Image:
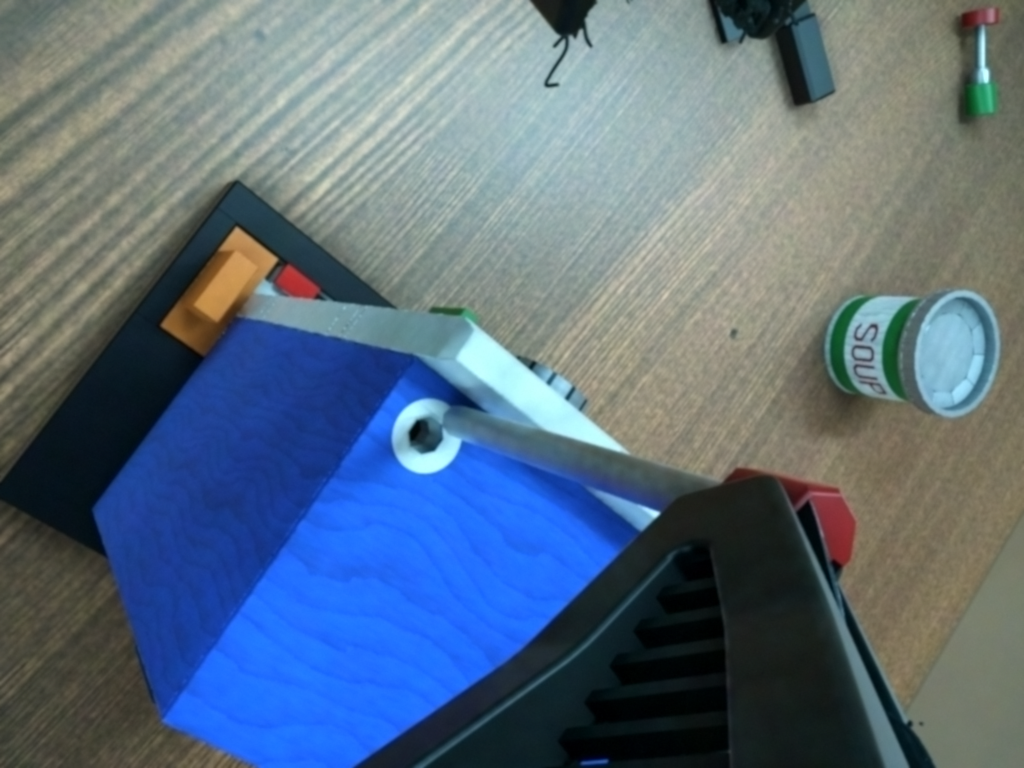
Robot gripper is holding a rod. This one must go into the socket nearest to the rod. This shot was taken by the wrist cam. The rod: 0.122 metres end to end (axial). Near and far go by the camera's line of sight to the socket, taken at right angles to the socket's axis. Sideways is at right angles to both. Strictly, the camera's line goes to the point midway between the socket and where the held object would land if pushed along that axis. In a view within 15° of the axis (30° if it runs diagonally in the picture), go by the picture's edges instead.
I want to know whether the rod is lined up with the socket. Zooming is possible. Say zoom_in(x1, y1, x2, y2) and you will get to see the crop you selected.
zoom_in(360, 320, 510, 470)
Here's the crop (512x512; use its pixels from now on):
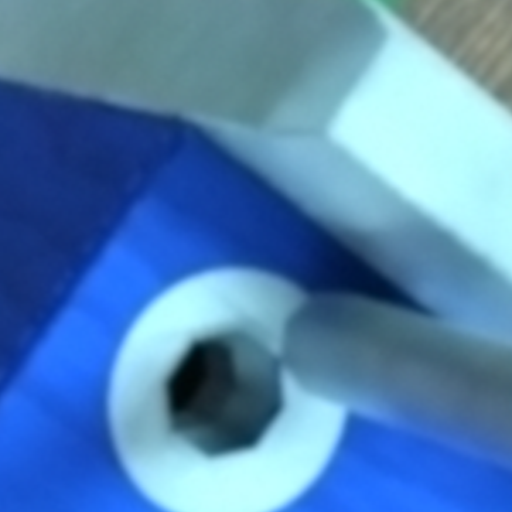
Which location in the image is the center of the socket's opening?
(230, 396)
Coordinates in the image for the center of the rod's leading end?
(302, 335)
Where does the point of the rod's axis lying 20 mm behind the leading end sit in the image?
(419, 373)
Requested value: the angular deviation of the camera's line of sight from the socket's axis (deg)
25
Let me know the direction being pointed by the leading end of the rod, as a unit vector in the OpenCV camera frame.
[-0.44, -0.09, 0.89]
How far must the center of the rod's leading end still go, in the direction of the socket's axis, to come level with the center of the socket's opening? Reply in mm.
1.9 mm
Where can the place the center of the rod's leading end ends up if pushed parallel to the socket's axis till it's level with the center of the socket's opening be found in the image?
(291, 331)
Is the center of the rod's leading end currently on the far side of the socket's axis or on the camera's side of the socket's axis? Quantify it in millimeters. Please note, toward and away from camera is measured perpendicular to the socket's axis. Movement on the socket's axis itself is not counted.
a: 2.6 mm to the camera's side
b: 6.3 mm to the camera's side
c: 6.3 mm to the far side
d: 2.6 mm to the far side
d
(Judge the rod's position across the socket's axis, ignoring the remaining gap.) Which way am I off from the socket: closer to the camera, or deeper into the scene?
Deeper into the scene.
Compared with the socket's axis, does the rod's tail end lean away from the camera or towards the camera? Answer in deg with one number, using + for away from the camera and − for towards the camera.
-2
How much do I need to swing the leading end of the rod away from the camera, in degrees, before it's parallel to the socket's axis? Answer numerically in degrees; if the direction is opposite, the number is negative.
-2
